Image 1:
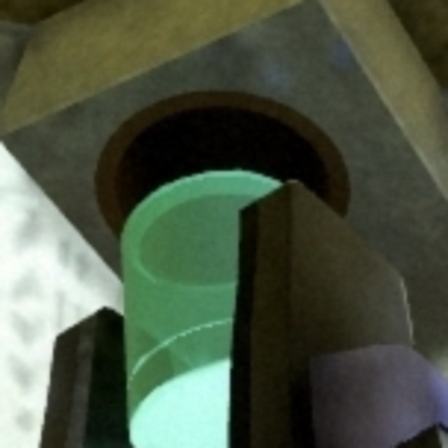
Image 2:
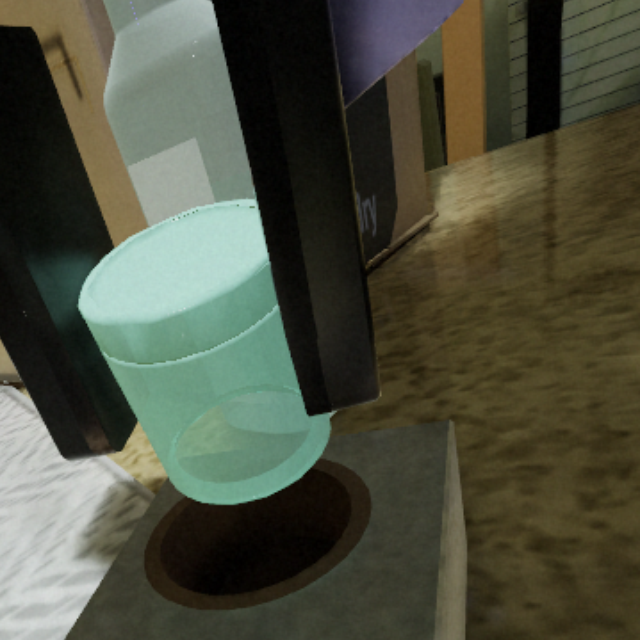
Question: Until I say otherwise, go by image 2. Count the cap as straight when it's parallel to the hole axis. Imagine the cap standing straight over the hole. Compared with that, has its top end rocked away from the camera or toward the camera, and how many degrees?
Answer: Toward the camera, 12 degrees.
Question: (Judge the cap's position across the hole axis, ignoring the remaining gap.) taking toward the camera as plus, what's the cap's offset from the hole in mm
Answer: -2.0 mm
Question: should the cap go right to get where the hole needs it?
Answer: no
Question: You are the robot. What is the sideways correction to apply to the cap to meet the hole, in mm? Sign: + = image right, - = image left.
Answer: -3.2 mm
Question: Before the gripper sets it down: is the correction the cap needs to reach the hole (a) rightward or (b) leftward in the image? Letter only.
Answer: b
